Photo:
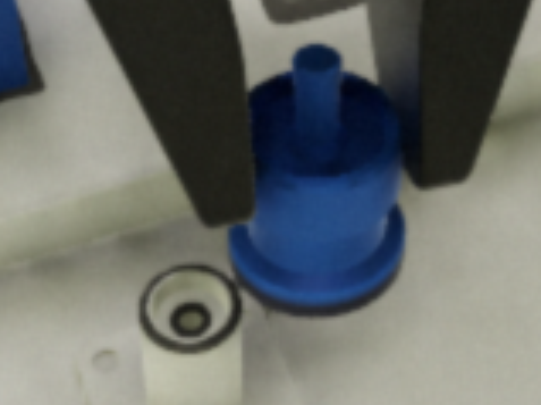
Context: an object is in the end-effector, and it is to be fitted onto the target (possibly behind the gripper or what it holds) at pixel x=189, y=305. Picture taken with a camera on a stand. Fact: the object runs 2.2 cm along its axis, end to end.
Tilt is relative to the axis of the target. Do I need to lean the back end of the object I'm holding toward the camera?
Yes.
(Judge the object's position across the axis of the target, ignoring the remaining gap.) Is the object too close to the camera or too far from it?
Too far
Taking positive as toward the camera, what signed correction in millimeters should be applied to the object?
+4.1 mm
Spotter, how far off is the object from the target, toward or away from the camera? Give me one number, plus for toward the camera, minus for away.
-4.1 mm
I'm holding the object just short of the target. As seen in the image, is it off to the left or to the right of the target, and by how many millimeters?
To the right, 10.4 mm
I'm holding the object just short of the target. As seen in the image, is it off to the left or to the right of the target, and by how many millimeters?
To the right, 10.4 mm
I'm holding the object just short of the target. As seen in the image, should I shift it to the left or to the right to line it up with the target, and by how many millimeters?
To the left, 10.4 mm
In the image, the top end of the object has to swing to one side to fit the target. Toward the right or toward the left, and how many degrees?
Toward the right, 2°
